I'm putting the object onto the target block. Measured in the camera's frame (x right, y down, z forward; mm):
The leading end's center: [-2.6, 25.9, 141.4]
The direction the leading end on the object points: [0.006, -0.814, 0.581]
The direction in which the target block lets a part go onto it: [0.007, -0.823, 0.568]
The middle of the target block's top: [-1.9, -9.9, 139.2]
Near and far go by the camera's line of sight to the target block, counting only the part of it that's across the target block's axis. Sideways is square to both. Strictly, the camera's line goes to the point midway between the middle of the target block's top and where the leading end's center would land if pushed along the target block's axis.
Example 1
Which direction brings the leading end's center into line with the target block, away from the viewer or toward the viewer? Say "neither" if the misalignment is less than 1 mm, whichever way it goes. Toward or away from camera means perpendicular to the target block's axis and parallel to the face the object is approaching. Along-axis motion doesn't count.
Toward

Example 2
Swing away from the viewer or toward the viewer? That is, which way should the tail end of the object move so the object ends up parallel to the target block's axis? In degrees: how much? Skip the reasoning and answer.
1° away

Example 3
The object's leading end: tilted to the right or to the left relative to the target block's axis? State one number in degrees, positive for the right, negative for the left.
0

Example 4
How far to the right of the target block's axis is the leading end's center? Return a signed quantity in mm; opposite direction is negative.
0.0
